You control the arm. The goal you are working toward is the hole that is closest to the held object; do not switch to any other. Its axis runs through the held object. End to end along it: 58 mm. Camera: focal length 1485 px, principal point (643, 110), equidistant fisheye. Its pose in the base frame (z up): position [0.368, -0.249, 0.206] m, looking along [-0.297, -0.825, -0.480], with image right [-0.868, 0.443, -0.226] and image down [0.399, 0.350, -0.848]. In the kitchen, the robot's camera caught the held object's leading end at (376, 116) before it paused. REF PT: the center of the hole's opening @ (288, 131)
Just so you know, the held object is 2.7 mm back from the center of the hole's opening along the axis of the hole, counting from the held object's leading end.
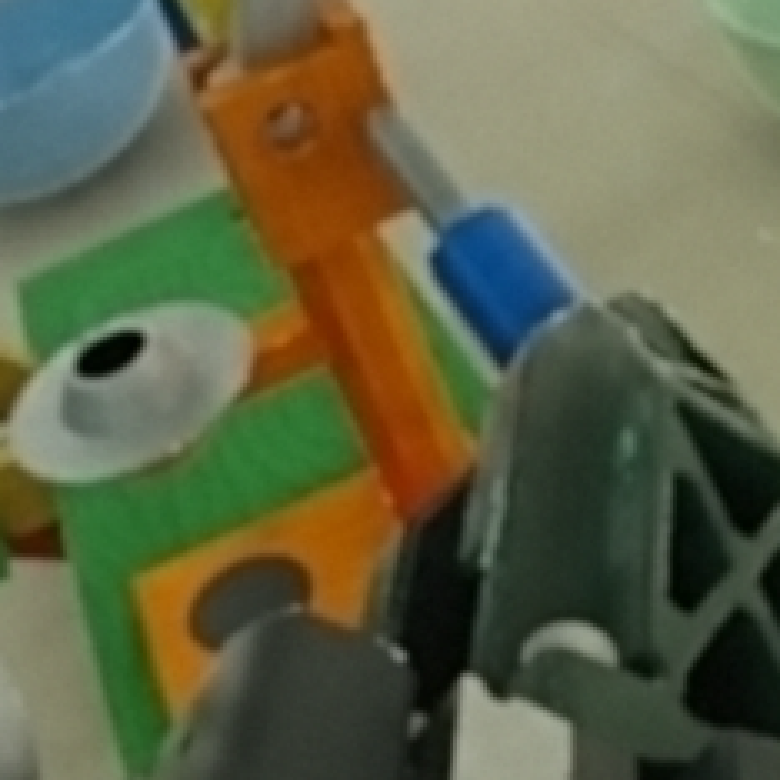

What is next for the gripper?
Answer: Swing the held object's tail end 9° left and 19° up in the image, pivoting on its leading end. Move the held object 10.9 mm left and 0.8 mm down in the image. Then push it straight in.

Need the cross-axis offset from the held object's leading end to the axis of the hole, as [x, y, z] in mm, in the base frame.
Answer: [10.8, 0.0, 1.9]

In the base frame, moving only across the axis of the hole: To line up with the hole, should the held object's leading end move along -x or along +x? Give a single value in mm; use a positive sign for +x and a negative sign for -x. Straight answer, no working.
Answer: 10.8

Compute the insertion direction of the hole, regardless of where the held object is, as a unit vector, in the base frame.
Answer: [0.00, -1.00, 0.02]

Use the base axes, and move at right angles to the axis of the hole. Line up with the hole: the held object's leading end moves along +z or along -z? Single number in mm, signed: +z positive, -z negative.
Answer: 1.9
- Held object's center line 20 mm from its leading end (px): (454, 220)
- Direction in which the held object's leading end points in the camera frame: [-0.56, -0.60, 0.56]
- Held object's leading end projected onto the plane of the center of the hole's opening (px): (370, 109)
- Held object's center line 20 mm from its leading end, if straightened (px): (427, 181)
